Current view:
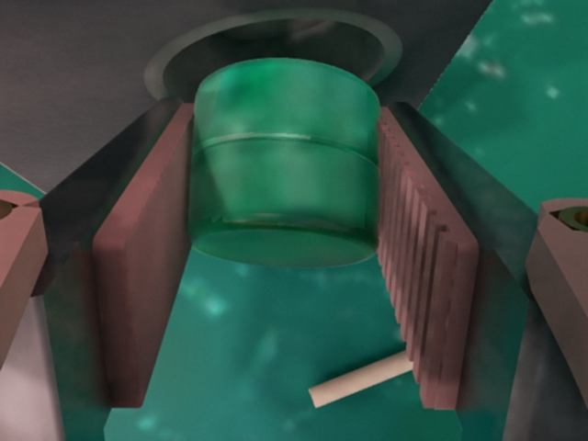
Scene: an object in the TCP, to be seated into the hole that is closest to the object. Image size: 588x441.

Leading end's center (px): [288, 100]
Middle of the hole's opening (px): [274, 73]
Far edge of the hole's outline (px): [280, 111]
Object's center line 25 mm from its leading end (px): [279, 241]
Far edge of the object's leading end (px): [291, 136]
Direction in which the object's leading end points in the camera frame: [0.06, -0.96, 0.26]
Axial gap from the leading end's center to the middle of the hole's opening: 4.1 mm
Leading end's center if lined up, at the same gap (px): [277, 96]
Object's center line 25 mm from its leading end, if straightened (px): [307, 243]
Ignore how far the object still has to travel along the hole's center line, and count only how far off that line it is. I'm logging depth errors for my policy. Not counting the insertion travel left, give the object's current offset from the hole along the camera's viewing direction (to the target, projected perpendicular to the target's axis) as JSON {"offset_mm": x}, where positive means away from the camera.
{"offset_mm": 2.8}
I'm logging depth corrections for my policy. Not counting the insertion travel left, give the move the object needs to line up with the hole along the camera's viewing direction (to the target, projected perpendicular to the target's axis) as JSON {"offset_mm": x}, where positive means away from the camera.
{"offset_mm": -2.8}
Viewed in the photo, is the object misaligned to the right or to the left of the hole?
Right
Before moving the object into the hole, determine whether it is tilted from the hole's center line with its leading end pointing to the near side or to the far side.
Far side
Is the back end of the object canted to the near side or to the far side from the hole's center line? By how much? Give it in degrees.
Near side, 5 degrees
